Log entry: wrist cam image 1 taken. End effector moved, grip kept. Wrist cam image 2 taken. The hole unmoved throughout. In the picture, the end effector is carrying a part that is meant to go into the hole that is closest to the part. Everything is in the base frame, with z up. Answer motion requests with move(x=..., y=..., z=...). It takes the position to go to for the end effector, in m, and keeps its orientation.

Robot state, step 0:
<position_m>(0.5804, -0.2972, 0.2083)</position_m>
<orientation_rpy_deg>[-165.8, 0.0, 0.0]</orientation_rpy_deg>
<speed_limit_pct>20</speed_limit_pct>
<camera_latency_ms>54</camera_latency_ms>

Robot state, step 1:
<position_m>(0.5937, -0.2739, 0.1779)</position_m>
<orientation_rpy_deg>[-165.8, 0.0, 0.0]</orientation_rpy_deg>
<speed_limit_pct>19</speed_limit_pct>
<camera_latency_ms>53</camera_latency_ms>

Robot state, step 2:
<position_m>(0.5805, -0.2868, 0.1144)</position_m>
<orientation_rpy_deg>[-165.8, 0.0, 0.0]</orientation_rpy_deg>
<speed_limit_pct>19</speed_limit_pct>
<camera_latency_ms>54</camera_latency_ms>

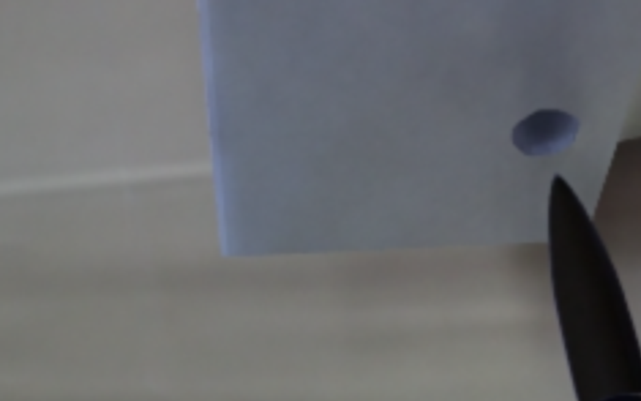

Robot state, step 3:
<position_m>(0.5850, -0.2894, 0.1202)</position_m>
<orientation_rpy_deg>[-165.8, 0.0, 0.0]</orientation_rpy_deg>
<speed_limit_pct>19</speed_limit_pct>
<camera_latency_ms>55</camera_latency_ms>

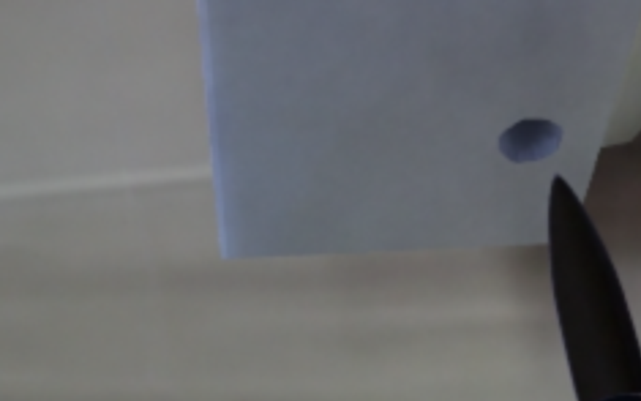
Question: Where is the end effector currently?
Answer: (0.5850, -0.2894, 0.1202)
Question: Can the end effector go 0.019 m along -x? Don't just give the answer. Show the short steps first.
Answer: Now at (0.5850, -0.2894, 0.1202)
Move by (-0.0190, 0.0000, 0.0000)
x: 0.5850 - 0.0190 = 0.5660
y: -0.2894 + 0.0000 = -0.2894
z: 0.1202 + 0.0000 = 0.1202
Answer: move(x=0.5660, y=-0.2894, z=0.1202)
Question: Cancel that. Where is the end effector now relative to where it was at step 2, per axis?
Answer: (0.0045, -0.0026, 0.0058)
